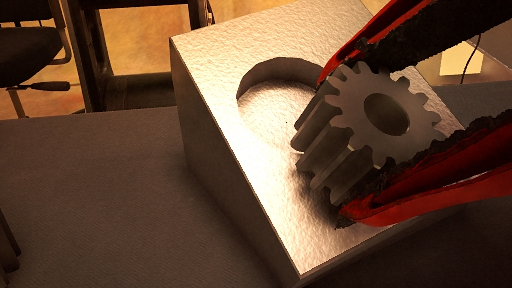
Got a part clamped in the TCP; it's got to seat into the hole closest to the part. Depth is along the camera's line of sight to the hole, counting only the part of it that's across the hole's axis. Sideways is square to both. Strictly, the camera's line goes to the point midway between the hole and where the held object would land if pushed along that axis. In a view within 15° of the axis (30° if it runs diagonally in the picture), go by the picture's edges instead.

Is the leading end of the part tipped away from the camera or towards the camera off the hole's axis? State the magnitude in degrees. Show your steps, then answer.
Leading end at [346, 156]
20 mm back along its center line: [377, 123]
If it were straight, that would be at [366, 126]
The difference has a component of 7.7 px away from the camera
At about 2.58 px/mm, that's 7.7 / 2.58 = 3.0 mm
Its rear end leans asin(3.0 / 20) = 9° that way, so its leading end points towards the camera
Final answer: towards, 9°
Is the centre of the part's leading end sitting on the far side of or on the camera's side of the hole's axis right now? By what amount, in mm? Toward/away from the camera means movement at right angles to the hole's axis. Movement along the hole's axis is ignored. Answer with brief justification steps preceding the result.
Leading end at [346, 156], hole at [294, 101]
Gap along the axis ≈ 8.6 mm
Pushed straight in, it lands at [338, 167]
Its miss has a component of 39.3 px towards the camera
Scale that way ≈ 2.2 px/mm
Offset = 39.3 / 2.2 = 17.9 mm
Final answer: camera's side, 17.9 mm
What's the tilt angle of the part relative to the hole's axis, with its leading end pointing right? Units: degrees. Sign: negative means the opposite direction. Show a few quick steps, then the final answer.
Leading end at [346, 156]
20 mm back along its center line: [377, 123]
If it were straight, that would be at [366, 126]
The difference has a component of 9.4 px right
At about 3.32 px/mm, that's 9.4 / 3.32 = 2.8 mm
Its rear end leans asin(2.8 / 20) = 8° that way, so its leading end points left
Final answer: -8
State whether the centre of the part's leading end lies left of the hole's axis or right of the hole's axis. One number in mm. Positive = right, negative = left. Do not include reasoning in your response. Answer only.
25.8
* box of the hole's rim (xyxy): [236, 57, 350, 152]
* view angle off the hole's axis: 37°
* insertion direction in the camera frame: [-0.13, 0.49, 0.86]
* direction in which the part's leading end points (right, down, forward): [-0.32, 0.53, 0.79]
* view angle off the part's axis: 44°
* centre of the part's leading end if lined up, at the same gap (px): [298, 88]
